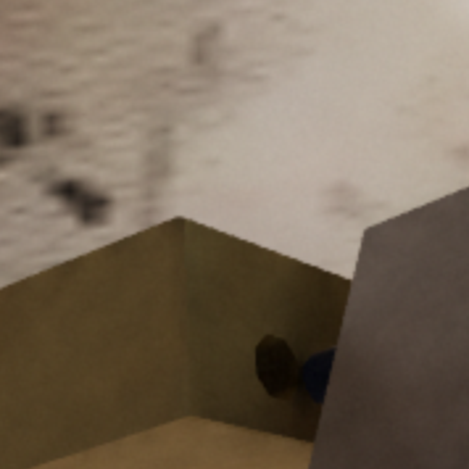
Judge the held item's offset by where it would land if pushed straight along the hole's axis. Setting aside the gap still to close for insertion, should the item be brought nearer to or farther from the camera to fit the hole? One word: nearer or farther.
nearer
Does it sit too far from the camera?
Yes.
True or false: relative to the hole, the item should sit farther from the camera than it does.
False
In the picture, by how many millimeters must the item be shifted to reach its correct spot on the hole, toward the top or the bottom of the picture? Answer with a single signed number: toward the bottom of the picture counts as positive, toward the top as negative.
-2.4 mm
